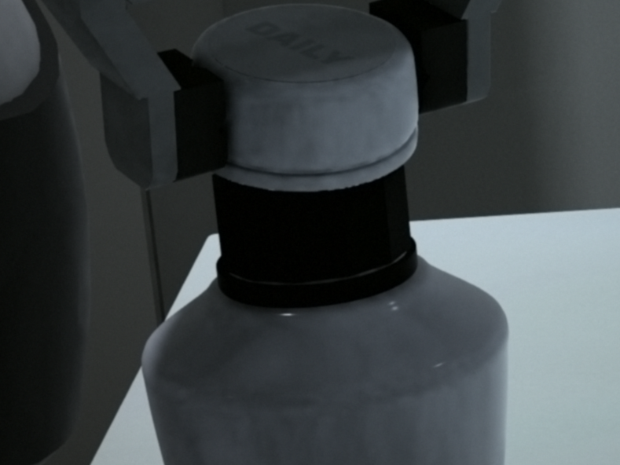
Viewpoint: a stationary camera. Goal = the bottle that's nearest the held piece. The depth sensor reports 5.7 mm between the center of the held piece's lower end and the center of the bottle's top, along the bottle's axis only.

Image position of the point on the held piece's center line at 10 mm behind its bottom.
(302, 88)

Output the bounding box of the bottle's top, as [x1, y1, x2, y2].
[211, 143, 404, 199]

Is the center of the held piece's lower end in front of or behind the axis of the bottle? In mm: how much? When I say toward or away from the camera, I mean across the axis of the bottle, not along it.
0 mm

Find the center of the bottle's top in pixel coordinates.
(307, 170)

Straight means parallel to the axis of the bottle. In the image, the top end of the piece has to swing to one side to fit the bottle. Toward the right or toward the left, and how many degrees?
Toward the left, 5°

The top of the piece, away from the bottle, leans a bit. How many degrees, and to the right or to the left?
5° to the right

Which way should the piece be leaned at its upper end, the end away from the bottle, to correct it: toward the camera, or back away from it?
Back away from it

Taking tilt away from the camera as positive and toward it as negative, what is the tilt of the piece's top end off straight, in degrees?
-12°

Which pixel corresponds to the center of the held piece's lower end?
(302, 140)

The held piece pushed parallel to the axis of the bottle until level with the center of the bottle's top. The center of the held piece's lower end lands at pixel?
(306, 171)

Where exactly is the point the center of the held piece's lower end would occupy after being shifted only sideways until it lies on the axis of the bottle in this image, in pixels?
(304, 139)

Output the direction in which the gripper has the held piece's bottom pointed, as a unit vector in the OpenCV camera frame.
[-0.03, 0.90, 0.43]

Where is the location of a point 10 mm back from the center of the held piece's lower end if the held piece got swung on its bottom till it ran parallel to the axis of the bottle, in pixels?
(297, 85)
